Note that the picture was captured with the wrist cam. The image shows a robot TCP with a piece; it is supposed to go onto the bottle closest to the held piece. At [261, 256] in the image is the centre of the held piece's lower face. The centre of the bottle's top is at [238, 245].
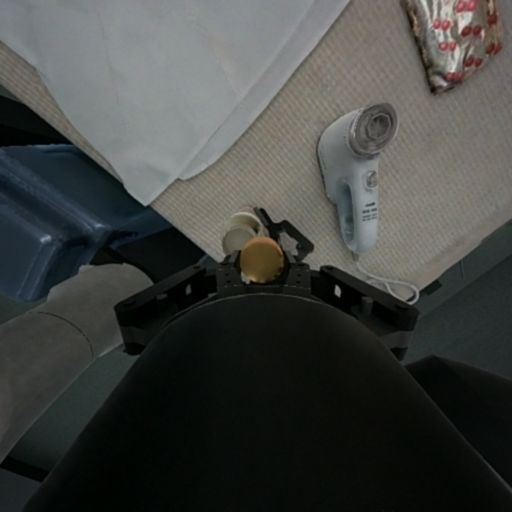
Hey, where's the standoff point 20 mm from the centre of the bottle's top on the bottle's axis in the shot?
[236, 251]
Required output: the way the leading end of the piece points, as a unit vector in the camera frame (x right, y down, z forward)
[0.02, -0.31, 0.95]
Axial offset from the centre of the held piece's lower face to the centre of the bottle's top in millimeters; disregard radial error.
Unclear from this far: roughly 3 to 22 mm. A closer look would help.
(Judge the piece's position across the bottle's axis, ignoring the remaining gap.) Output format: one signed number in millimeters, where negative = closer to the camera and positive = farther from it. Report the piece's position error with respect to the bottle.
5.4
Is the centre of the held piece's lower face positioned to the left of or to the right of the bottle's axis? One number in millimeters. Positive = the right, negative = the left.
24.4
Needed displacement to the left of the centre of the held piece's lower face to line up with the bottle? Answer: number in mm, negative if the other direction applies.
24.4
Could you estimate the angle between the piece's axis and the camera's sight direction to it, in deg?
18°
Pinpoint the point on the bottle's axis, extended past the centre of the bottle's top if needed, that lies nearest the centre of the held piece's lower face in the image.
[238, 247]
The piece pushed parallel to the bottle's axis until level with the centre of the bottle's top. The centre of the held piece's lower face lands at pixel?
[261, 254]
